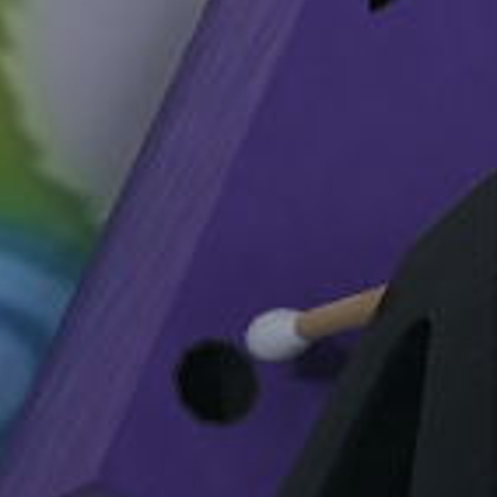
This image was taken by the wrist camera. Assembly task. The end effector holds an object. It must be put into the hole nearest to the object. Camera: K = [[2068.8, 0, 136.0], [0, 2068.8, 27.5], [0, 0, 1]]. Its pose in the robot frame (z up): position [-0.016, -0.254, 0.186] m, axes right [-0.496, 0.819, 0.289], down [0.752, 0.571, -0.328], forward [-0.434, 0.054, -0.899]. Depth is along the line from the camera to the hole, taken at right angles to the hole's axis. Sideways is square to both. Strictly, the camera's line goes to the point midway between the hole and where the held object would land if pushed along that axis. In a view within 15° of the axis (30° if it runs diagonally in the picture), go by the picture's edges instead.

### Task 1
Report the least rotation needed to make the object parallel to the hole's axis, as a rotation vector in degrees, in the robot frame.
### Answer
[4, -3, 0]
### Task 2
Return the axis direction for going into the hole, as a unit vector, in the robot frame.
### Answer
[0.00, 0.00, -1.00]
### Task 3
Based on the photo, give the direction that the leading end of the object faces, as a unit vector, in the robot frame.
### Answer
[-0.05, -0.07, -1.00]
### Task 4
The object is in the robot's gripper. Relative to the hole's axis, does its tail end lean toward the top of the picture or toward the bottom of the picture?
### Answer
down
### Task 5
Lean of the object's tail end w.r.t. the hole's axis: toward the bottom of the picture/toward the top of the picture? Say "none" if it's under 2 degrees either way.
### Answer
down
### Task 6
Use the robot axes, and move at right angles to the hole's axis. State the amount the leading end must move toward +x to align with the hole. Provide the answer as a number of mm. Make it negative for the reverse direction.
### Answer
2
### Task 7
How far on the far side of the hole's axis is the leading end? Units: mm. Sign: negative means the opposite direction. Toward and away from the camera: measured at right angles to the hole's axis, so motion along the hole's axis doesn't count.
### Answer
2
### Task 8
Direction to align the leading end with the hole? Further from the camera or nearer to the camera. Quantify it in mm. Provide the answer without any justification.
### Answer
nearer, 2 mm
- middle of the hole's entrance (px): (216, 382)
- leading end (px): (259, 341)
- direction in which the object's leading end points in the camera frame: [-0.32, 0.25, 0.91]
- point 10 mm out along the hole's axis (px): (256, 360)
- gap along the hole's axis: 8 mm
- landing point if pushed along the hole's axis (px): (229, 358)
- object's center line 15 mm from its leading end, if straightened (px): (328, 302)
